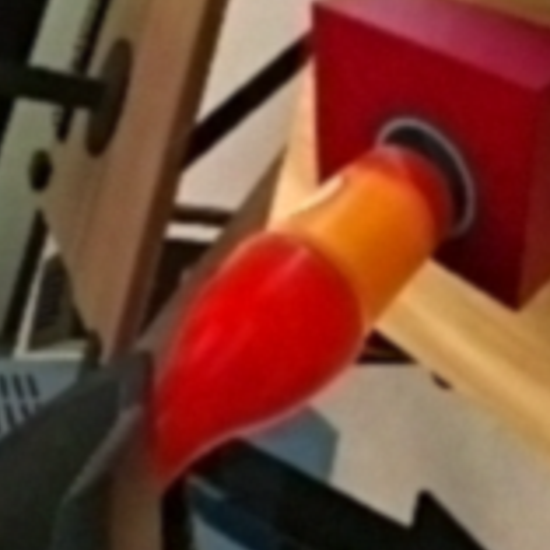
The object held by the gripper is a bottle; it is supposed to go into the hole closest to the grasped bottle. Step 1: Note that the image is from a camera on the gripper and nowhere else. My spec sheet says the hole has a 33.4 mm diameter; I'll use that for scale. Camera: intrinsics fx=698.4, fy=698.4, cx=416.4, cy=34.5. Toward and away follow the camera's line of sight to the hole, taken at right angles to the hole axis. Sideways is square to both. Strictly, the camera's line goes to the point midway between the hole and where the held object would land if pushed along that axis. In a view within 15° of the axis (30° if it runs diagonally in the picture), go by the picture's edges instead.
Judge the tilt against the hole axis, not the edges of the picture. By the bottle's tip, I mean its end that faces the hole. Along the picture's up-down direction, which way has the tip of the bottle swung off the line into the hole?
Upward
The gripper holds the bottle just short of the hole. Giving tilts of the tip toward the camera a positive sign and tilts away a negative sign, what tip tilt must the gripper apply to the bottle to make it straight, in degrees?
+14°
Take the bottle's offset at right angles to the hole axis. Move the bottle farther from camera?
No
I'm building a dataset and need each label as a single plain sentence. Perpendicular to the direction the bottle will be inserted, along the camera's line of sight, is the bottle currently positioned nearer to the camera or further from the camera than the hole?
It is positioned further from the camera.
